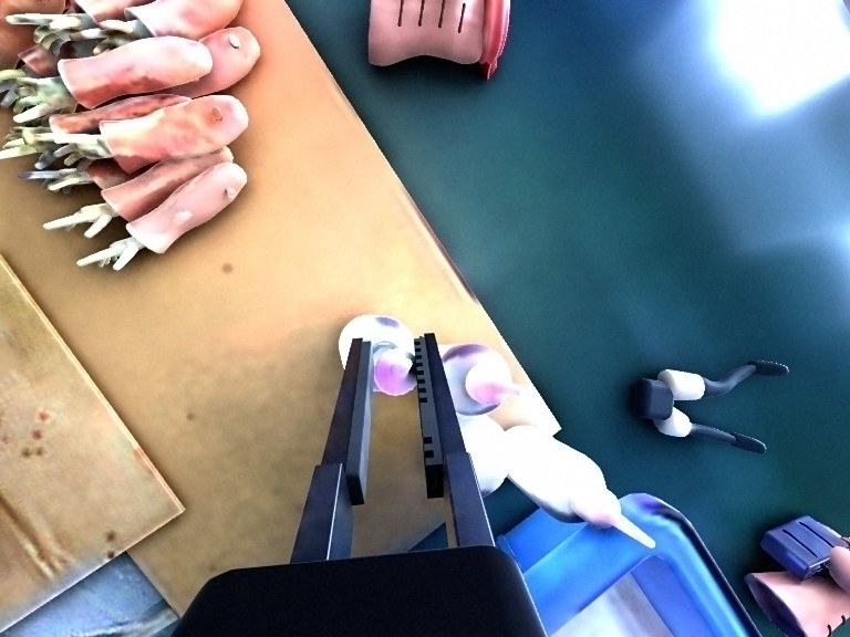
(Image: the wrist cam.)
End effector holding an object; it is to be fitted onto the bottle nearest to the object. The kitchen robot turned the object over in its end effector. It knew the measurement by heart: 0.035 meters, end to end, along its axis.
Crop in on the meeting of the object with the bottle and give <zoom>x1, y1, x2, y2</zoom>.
<zoom>350, 310, 470, 430</zoom>
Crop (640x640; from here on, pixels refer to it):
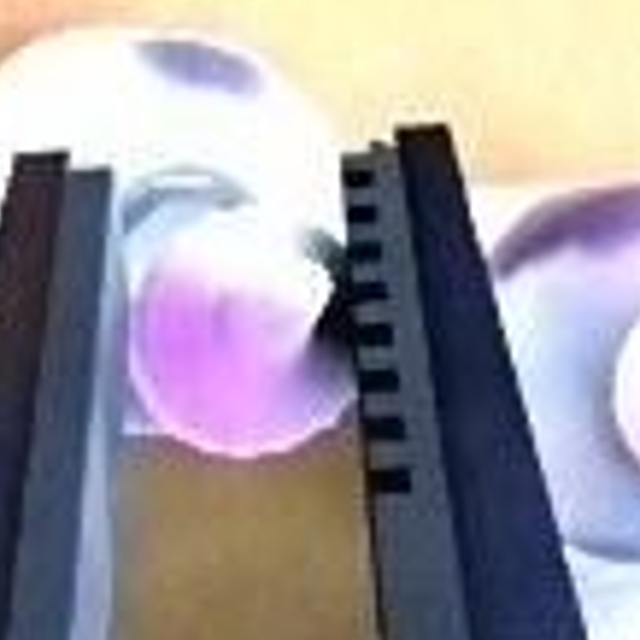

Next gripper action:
Swing the object's rear end 13.6° down in the image, pivoting on its leading end. Move the object 0.4 cm left and 0.5 cm up in the image. Then guide it straight on.
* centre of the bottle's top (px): [186, 264]
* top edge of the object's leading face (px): [237, 221]
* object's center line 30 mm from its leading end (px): [287, 292]
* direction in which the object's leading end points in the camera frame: [-0.17, 0.23, 0.96]
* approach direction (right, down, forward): [-0.15, -0.01, 0.99]
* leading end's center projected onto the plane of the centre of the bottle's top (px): [235, 327]
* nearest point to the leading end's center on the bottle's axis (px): [189, 272]
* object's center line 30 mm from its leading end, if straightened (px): [275, 421]
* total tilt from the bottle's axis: 13.7°
